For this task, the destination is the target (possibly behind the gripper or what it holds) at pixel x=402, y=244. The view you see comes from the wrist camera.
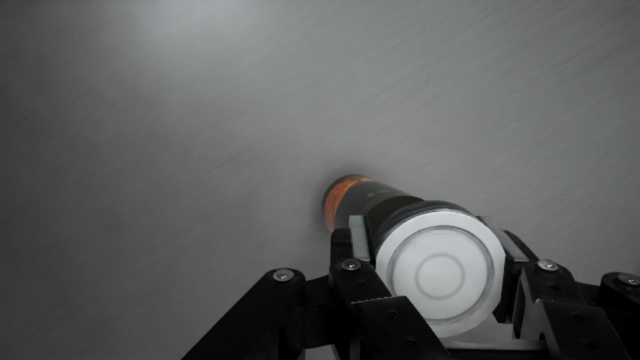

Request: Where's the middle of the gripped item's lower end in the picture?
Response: (429, 260)
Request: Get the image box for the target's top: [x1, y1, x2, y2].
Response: [354, 195, 448, 291]
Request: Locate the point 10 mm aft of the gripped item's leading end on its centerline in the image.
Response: (437, 273)
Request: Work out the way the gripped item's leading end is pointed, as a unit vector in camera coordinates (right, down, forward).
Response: [0.00, -0.22, 0.98]
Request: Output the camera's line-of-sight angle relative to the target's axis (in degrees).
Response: 24°
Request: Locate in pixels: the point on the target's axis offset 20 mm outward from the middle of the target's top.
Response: (420, 258)
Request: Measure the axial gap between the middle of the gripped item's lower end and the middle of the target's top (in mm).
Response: 37 mm
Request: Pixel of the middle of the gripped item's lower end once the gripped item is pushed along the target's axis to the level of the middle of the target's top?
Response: (394, 233)
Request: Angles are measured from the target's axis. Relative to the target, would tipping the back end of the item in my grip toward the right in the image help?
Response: Yes
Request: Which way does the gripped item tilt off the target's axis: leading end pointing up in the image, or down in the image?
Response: up
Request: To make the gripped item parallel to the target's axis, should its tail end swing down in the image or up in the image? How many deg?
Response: up, 6°
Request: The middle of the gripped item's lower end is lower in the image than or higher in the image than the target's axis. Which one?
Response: higher
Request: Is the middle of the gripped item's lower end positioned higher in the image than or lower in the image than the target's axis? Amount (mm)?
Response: higher, 5 mm
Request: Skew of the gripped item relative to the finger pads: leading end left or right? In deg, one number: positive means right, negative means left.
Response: -1
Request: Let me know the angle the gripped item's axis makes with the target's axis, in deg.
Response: 10°
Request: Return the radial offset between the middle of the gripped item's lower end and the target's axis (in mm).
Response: 6 mm
